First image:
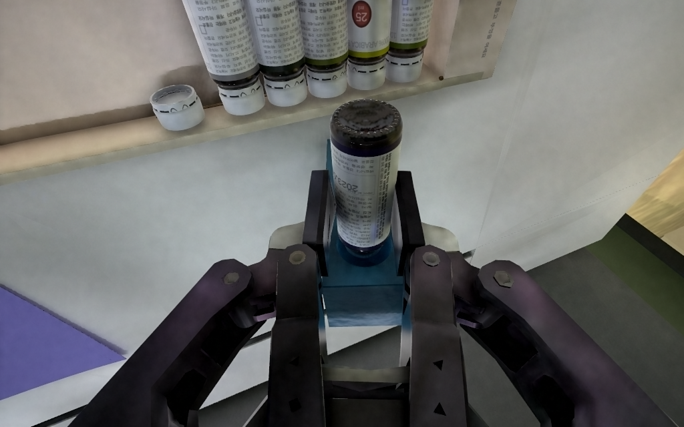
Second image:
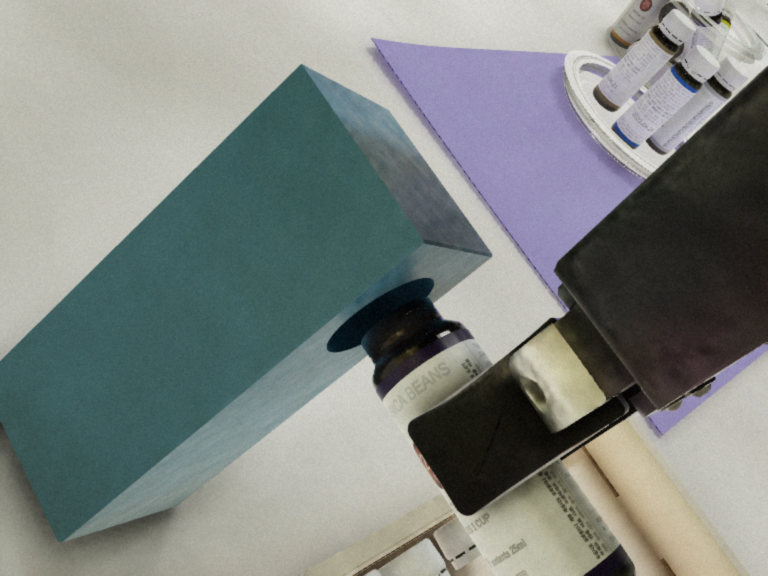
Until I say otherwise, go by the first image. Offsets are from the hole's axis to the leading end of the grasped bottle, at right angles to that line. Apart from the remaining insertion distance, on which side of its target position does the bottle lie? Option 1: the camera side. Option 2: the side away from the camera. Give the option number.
1
